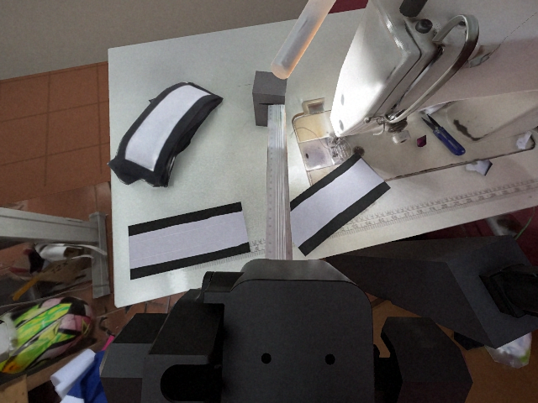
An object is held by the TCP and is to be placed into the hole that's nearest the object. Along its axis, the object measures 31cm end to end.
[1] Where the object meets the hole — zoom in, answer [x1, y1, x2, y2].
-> [220, 70, 320, 170]
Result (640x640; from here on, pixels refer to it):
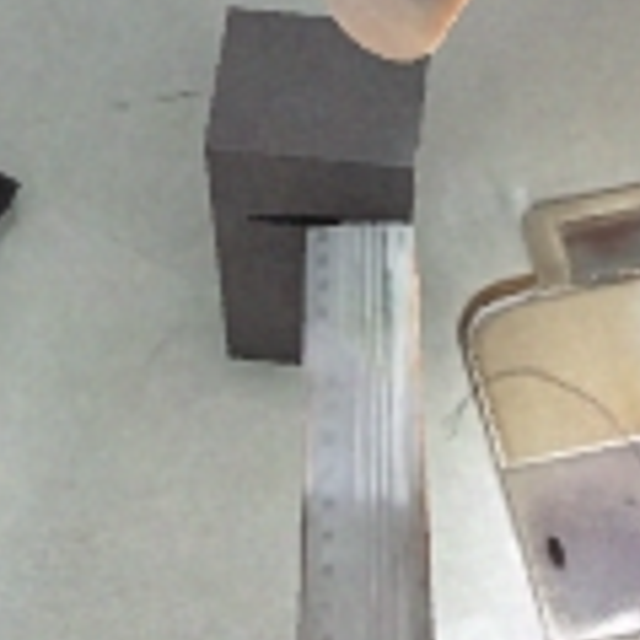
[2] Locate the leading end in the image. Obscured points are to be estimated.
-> (360, 226)
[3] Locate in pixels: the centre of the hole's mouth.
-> (303, 220)
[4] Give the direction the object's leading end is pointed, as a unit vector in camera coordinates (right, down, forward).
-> [0.01, -0.88, 0.47]
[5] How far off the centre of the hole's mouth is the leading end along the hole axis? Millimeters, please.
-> 2.5 mm
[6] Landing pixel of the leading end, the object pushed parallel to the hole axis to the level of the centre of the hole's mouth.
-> (361, 219)
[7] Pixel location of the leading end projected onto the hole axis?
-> (302, 228)
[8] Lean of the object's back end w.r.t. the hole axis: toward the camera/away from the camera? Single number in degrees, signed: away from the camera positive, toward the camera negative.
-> -14
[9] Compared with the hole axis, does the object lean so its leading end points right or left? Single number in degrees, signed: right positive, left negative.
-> -5
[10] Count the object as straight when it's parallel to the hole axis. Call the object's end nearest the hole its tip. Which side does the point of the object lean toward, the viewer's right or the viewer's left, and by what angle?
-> The viewer's left, 5°
